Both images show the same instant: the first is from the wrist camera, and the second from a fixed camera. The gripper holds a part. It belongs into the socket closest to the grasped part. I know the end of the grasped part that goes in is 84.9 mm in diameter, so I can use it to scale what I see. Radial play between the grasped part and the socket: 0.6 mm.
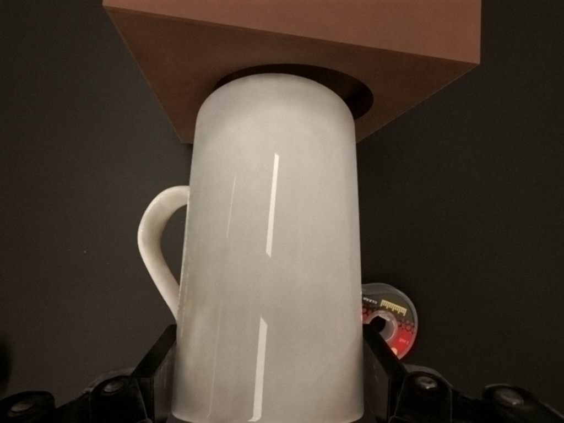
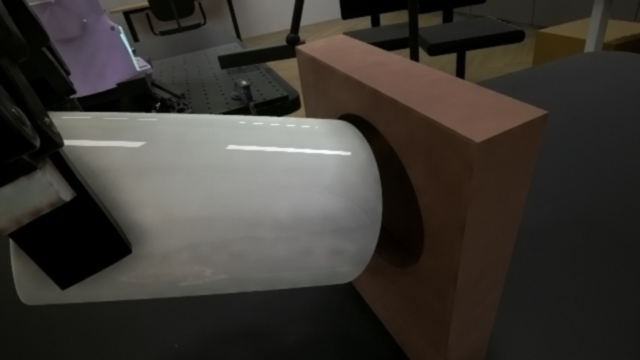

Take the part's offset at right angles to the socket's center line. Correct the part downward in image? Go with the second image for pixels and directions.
Yes
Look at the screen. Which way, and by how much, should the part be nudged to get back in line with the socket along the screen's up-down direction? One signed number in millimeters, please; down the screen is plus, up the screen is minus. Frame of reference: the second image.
+3.8 mm
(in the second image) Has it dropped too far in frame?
No
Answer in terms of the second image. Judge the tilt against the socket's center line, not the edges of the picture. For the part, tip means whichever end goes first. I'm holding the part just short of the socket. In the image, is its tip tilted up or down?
Down
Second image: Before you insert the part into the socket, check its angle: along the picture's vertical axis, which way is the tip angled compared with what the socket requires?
Down
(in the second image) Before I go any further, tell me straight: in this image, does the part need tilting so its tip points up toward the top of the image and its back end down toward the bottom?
Yes
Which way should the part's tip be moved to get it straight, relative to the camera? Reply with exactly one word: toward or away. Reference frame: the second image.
toward
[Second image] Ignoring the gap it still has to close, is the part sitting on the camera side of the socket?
No
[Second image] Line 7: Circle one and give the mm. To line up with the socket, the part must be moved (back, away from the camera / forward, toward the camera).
Forward, toward the camera, 7.3 mm
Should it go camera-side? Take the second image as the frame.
Yes.
